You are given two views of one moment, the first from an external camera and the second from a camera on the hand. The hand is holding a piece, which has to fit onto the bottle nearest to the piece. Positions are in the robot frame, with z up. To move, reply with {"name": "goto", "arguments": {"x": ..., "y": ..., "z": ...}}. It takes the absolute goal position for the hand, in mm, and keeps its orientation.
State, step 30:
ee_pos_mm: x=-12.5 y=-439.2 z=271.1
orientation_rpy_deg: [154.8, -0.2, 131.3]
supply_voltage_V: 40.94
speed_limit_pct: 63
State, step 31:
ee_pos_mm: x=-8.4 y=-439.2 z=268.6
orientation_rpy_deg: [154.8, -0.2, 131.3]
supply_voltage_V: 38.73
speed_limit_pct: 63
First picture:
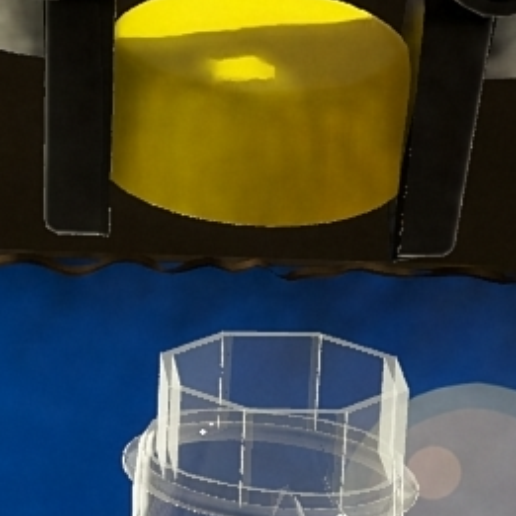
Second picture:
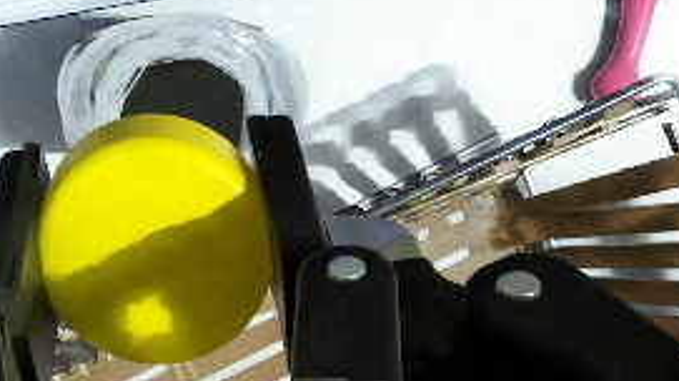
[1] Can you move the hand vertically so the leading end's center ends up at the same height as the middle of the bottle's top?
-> {"name": "goto", "arguments": {"x": -8.4, "y": -439.2, "z": 239.6}}

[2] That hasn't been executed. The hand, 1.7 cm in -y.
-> {"name": "goto", "arguments": {"x": -8.4, "y": -456.2, "z": 268.6}}

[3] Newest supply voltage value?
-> 38.73 V
